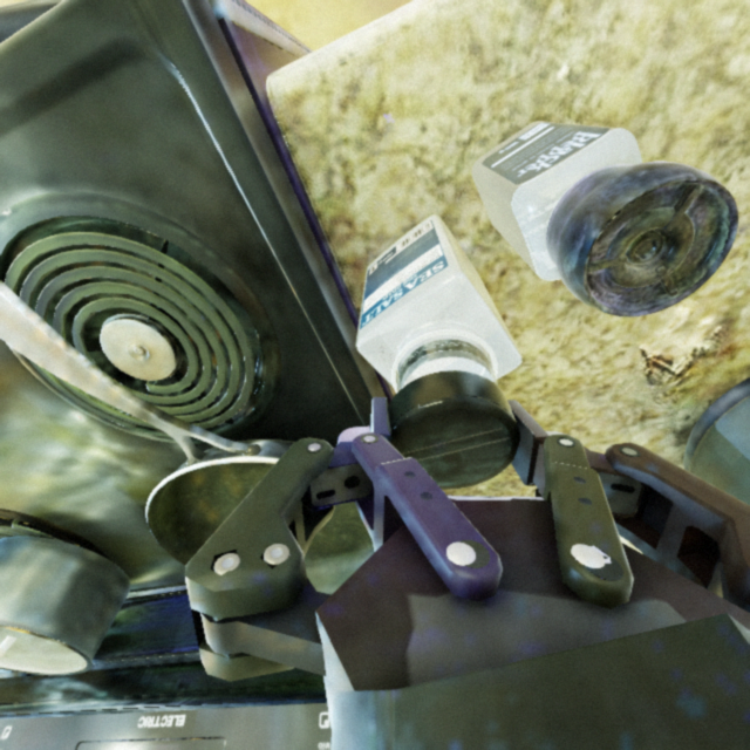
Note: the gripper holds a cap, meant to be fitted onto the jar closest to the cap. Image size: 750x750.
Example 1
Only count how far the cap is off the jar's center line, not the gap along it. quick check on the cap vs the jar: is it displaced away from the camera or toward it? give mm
toward the camera, 2 mm
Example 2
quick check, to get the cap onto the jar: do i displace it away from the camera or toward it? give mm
away from the camera, 2 mm
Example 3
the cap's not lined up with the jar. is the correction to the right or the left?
to the right
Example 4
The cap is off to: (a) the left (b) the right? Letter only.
a
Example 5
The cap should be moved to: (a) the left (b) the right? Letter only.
b
